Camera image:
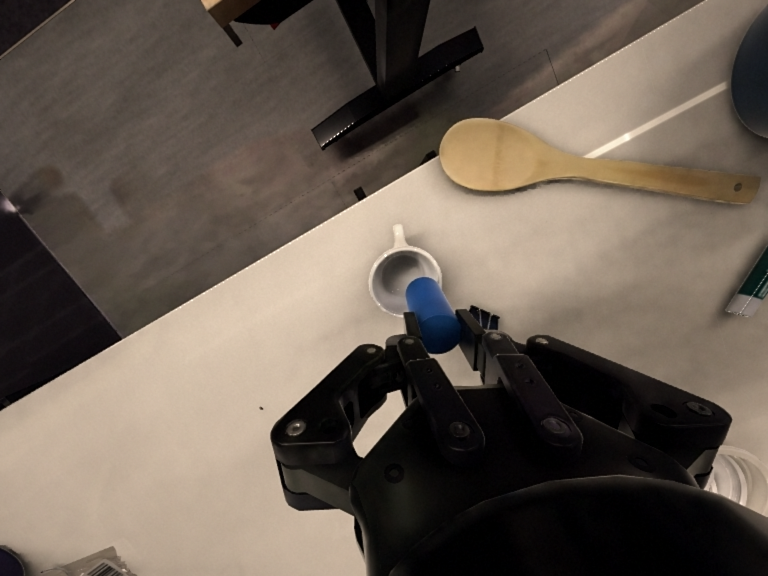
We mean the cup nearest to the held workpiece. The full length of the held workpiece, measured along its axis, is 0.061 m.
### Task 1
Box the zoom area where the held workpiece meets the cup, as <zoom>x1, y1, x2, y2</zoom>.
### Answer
<zoom>330, 180, 510, 360</zoom>
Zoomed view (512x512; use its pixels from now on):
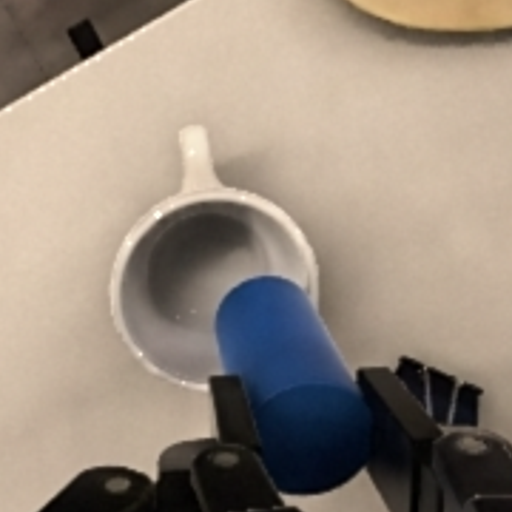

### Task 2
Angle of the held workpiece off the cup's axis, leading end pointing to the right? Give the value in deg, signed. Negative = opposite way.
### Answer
-1

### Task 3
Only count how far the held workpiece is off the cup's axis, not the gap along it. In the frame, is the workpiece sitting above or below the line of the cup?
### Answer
Below

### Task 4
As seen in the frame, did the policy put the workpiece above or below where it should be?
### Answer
Below

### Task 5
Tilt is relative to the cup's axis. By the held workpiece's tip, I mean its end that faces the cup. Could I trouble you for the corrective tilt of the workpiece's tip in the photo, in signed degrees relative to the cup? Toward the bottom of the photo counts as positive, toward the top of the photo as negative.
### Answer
+11°

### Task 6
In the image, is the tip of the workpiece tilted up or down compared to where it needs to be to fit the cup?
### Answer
up
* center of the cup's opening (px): (216, 296)
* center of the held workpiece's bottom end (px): (264, 322)
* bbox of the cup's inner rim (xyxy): [121, 201, 310, 386]
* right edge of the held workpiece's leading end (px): (315, 321)
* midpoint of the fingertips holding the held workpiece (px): (297, 410)
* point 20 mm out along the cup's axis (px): (222, 312)
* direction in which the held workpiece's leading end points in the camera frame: [-0.02, -0.40, 0.92]

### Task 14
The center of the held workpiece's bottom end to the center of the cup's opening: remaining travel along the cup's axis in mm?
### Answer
Unclear when looking along the axis: roughly 0 to 15 mm. A side view would help.
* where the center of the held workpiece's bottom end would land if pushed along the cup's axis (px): (260, 315)
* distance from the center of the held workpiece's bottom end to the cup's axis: 14.7 mm
